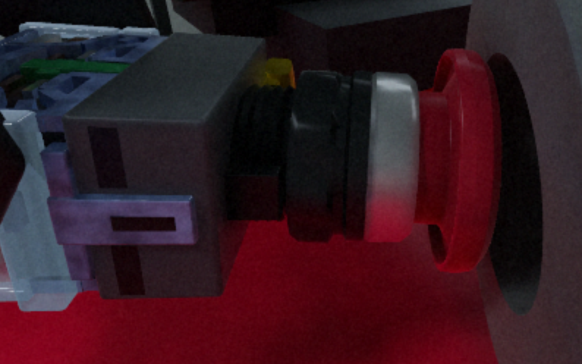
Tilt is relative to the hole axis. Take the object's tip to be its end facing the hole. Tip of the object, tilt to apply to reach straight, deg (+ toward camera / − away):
3°

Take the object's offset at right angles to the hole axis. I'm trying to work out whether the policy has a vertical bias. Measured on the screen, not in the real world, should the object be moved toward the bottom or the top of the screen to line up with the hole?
Bottom

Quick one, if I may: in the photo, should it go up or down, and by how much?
Down, 3.7 mm

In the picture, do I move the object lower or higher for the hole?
Move it lower in the picture.

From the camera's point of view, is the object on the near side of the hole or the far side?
The far side.

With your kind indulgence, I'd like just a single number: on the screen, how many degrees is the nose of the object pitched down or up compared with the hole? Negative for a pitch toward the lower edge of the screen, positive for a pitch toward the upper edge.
-5°

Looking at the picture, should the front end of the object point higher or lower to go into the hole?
higher
